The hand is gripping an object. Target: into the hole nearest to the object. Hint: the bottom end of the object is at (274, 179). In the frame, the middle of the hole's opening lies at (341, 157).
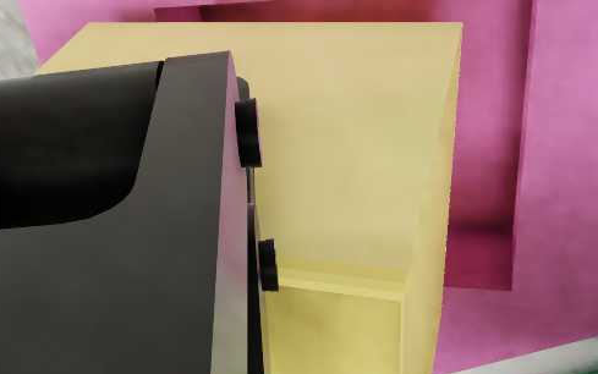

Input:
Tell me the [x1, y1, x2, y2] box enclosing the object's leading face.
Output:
[88, 21, 462, 319]

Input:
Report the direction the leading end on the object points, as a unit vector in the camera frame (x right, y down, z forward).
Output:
[0.33, -0.62, 0.71]

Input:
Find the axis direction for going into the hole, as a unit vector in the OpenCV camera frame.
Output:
[0.31, -0.62, 0.72]

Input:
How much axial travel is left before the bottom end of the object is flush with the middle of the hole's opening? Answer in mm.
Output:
9 mm

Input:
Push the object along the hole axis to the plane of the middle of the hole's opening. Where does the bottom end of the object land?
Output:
(284, 157)

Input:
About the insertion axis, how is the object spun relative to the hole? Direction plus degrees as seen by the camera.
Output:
CW 2°

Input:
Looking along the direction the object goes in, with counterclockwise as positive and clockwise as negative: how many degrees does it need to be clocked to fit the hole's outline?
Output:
2°

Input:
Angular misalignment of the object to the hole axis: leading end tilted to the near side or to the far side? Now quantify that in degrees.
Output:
1 degree to the near side

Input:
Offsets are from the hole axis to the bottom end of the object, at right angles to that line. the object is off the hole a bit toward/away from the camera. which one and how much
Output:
away, 5 mm

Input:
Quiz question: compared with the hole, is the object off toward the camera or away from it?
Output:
Away from it

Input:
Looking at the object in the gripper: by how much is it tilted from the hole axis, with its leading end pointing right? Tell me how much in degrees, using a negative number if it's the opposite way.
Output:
+1

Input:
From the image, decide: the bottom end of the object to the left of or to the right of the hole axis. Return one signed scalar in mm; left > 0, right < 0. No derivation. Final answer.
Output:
+12

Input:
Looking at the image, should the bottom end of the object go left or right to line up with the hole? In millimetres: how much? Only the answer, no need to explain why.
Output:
12 mm right
